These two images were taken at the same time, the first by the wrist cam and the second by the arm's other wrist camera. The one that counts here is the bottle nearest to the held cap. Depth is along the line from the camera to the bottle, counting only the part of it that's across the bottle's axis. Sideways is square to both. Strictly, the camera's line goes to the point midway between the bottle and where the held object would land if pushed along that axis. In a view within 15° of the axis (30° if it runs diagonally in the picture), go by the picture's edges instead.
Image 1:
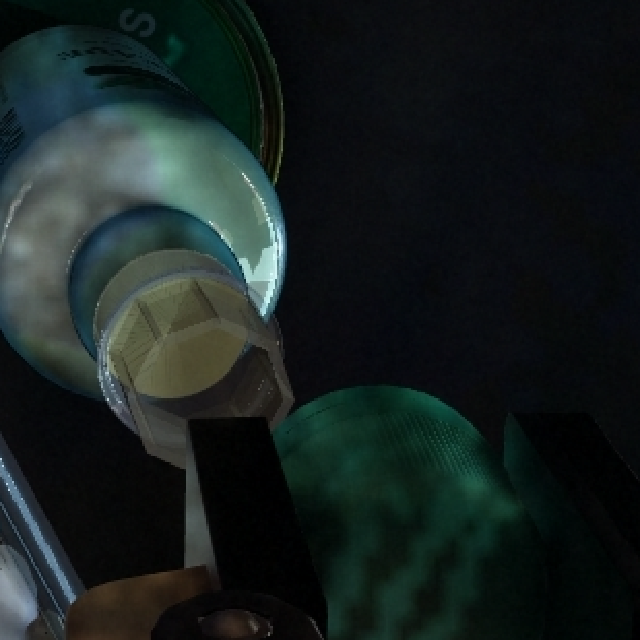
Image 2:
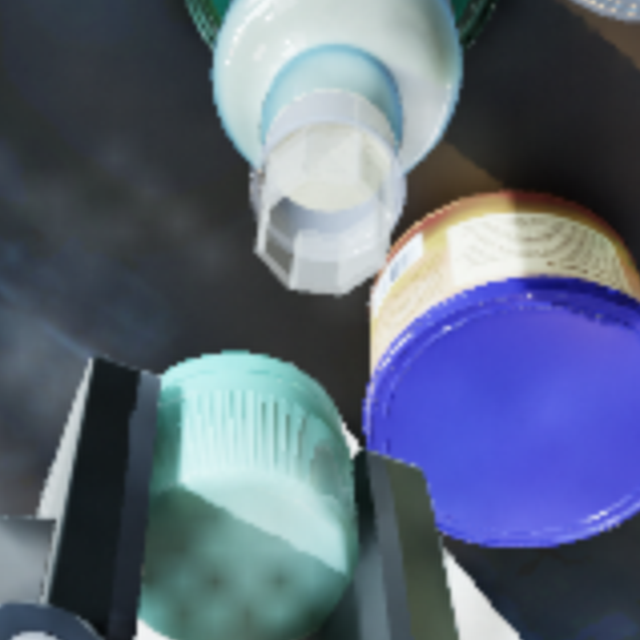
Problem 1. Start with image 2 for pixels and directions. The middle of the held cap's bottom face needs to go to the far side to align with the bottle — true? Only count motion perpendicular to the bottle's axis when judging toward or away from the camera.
no

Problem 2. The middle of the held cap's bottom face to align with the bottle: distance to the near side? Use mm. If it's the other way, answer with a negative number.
3

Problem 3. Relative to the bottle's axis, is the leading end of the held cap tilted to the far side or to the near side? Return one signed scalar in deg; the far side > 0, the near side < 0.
0.7

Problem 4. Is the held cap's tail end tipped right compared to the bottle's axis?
yes

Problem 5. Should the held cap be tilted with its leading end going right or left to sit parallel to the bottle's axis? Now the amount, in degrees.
right, 5.1°
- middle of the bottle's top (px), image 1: (211, 398)
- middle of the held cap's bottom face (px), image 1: (368, 503)
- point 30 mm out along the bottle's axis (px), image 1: (261, 492)
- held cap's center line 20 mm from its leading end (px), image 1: (409, 602)
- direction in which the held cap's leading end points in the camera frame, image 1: [-0.03, -0.36, 0.93]
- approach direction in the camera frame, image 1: [-0.11, -0.32, 0.94]
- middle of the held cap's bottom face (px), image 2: (234, 443)
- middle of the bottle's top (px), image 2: (323, 235)
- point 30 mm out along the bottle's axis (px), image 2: (315, 345)
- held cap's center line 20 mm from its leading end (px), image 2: (233, 566)
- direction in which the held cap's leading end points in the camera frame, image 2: [0.03, -0.58, 0.81]
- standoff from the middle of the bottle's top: 47 mm
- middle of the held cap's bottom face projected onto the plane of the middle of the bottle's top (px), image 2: (265, 249)
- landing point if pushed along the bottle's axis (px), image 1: (266, 351)
